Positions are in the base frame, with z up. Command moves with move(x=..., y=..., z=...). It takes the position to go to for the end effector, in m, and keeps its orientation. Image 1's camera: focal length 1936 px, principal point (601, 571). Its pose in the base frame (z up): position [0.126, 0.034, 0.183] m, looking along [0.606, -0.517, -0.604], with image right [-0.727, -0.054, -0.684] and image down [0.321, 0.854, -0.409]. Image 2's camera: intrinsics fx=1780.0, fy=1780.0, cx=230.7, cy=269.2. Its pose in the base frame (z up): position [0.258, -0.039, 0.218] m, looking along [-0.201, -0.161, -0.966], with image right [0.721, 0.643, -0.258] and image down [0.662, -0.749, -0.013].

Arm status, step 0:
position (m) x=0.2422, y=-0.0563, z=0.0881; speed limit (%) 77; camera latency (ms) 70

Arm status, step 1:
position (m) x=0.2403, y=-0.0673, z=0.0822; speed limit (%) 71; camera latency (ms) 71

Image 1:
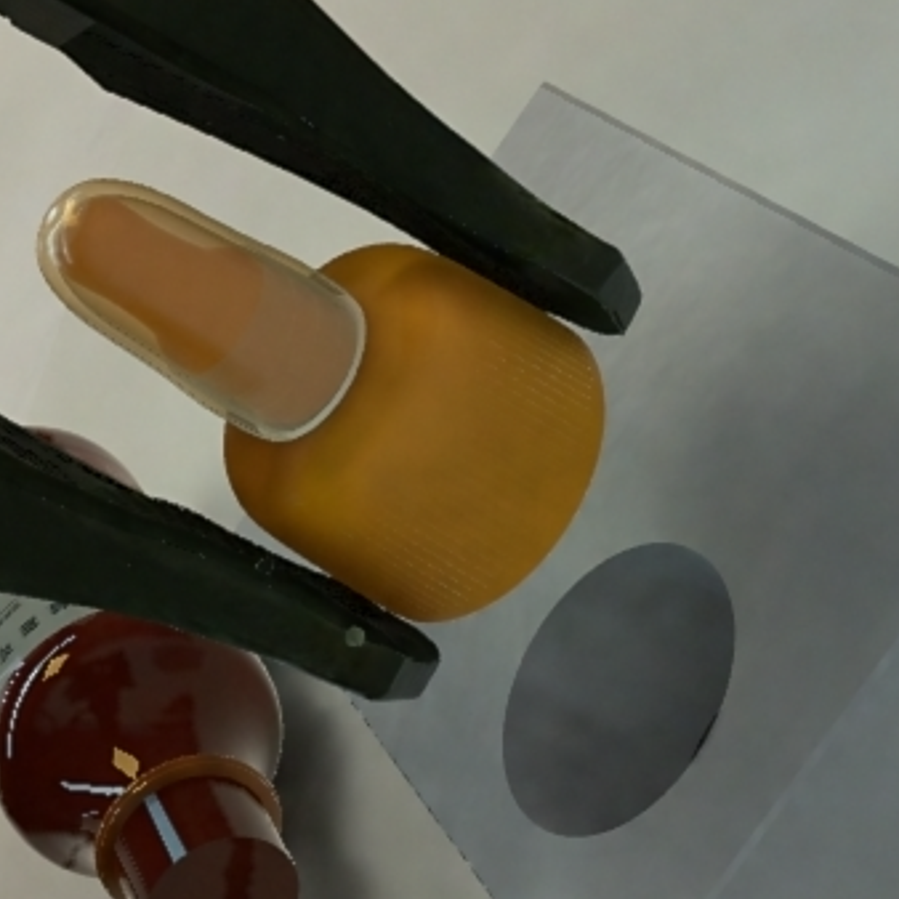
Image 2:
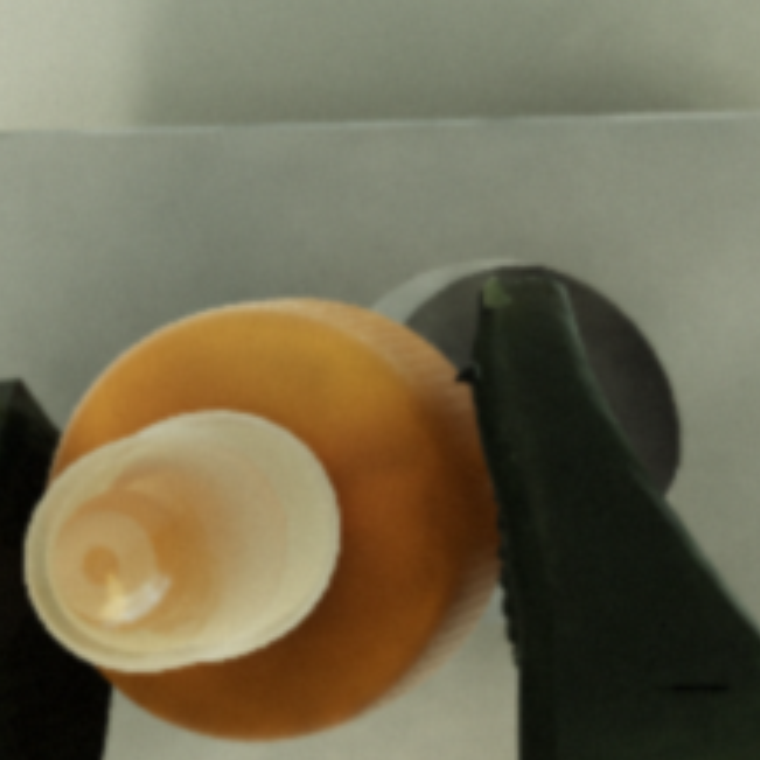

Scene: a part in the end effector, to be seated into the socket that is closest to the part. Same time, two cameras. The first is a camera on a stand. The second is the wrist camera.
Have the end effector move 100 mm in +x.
move(x=0.3403, y=-0.0673, z=0.0822)

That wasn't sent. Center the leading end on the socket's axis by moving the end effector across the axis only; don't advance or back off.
move(x=0.2470, y=-0.0570, z=0.0822)

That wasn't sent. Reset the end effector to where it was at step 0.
move(x=0.2422, y=-0.0563, z=0.0881)
